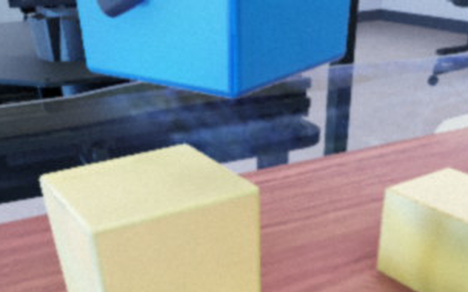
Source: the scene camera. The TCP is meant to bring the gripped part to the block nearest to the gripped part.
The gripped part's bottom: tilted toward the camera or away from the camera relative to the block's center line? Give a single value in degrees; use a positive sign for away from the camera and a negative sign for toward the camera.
+2

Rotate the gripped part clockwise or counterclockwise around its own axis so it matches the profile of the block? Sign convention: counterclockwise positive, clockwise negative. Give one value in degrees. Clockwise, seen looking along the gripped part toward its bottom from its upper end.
-22

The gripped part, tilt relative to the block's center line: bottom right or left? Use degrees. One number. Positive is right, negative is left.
-1

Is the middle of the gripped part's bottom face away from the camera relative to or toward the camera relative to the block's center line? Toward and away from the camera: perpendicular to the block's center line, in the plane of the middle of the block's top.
toward

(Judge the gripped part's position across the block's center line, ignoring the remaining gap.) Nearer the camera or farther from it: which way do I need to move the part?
Farther from it.

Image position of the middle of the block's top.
(145, 179)

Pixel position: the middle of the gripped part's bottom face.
(219, 65)

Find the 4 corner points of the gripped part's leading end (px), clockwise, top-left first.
(84, 72), (208, 40), (347, 58), (235, 102)

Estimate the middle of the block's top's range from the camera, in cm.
10.0 cm

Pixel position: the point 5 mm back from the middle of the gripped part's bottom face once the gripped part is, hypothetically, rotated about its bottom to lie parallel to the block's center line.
(217, 29)

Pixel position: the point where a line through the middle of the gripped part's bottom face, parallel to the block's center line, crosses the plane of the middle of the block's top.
(225, 179)
